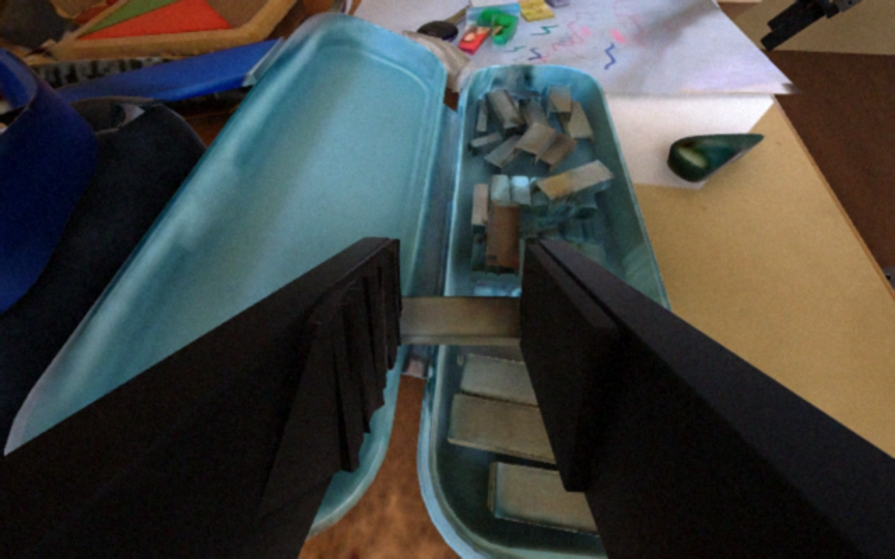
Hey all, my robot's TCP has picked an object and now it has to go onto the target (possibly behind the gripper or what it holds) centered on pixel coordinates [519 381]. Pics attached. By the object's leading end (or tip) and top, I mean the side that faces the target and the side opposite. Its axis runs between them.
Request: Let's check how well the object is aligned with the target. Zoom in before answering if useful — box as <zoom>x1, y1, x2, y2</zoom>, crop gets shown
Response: <zoom>290, 170, 630, 510</zoom>
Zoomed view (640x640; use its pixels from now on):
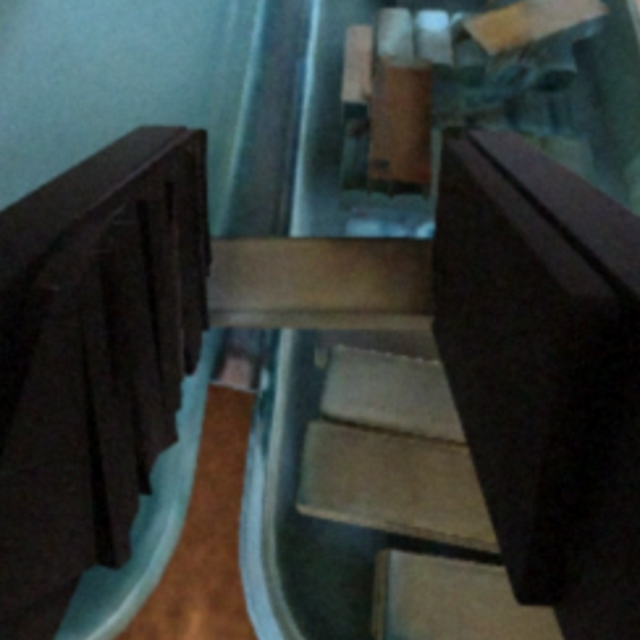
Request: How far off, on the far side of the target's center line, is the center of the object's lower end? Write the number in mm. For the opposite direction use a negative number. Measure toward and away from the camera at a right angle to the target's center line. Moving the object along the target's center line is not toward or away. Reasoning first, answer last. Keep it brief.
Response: Leading end at (319, 290), target at (432, 397)
Gap along the axis ≈ 7.3 mm
Pushed straight on, it lands at (319, 308)
Its miss has a component of 52.6 px away from the camera
Scale that way ≈ 6.2 px/mm
Offset = 52.6 / 6.2 = 8.5 mm
=> 8.5
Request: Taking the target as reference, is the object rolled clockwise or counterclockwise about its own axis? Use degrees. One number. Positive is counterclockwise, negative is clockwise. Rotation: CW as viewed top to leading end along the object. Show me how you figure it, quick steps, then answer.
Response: Across its leading end, its midline runs from (212, 289) to (428, 291)
Matched to the target, that would run from (215, 274) to (428, 307)
So it's rolled about 9° counterclockwise
=> 9
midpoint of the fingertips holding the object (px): (321, 228)
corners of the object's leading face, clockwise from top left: (216, 254), (425, 256), (432, 330), (208, 327)
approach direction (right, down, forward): [0.03, 0.51, 0.86]
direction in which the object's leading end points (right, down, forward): [0.03, 0.51, 0.86]
